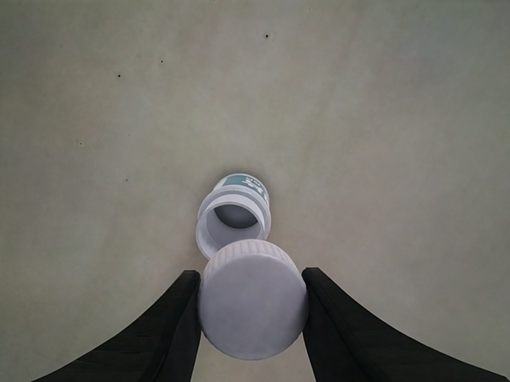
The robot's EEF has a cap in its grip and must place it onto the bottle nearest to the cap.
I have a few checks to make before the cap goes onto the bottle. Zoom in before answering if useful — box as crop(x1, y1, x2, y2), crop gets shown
crop(160, 182, 360, 382)
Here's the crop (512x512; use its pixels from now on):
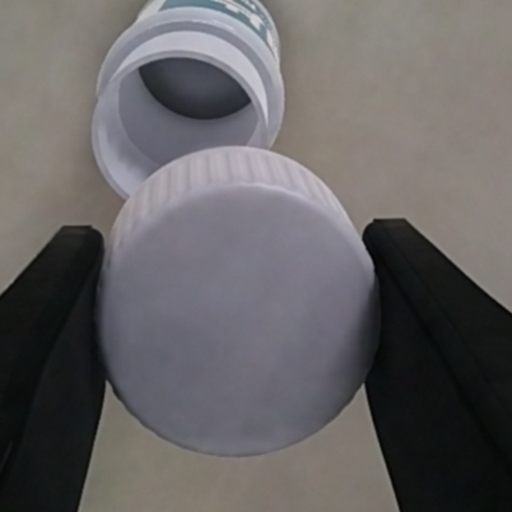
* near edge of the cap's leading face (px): (252, 145)
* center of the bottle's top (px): (179, 136)
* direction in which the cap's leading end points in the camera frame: [-0.07, -0.08, 0.99]
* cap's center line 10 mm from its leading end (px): (236, 296)

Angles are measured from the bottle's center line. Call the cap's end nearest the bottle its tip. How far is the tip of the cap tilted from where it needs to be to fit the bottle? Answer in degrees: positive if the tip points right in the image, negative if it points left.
-4°
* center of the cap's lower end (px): (231, 268)

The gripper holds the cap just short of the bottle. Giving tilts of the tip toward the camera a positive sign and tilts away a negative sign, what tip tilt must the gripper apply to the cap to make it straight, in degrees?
+7°

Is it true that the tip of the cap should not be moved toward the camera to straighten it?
No
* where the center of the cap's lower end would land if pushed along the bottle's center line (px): (237, 188)
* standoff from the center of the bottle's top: 30.1 mm
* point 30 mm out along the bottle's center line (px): (159, 203)

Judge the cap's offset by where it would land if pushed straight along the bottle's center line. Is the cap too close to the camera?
No.

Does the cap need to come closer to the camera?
Yes.
